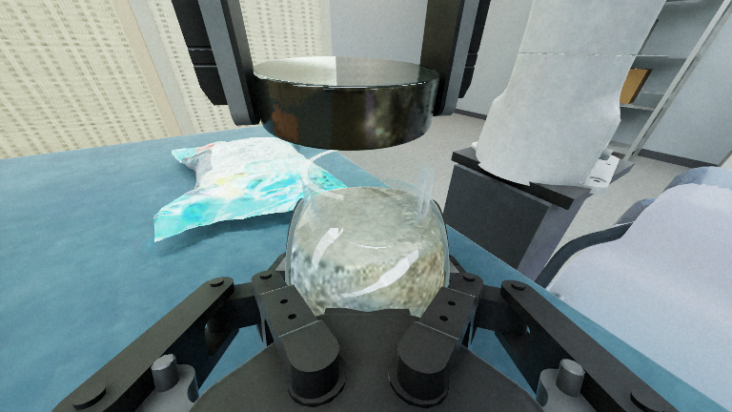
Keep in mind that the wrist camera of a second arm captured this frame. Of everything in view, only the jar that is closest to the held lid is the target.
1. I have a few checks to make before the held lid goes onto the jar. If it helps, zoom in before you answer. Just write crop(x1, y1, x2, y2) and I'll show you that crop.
crop(170, 0, 530, 360)
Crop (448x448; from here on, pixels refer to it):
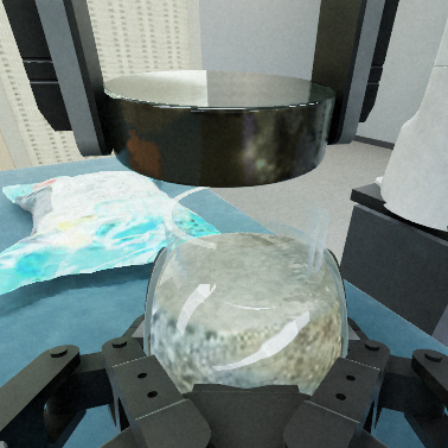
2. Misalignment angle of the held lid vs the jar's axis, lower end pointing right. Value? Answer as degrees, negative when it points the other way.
-1
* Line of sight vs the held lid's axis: 73 degrees
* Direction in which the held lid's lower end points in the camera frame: [-0.03, 0.79, 0.61]
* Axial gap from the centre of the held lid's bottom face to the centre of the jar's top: 22.7 mm
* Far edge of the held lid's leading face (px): [224, 120]
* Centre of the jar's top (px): [246, 208]
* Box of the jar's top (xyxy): [162, 181, 328, 252]
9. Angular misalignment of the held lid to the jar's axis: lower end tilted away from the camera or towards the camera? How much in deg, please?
Away, 5 degrees
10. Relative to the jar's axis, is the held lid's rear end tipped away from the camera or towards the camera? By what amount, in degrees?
Towards, 5 degrees
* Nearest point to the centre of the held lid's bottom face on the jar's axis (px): [247, 144]
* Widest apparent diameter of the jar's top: 165 px
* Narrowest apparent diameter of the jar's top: 70 px
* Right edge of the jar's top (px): [327, 209]
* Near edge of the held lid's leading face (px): [217, 189]
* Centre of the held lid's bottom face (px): [222, 145]
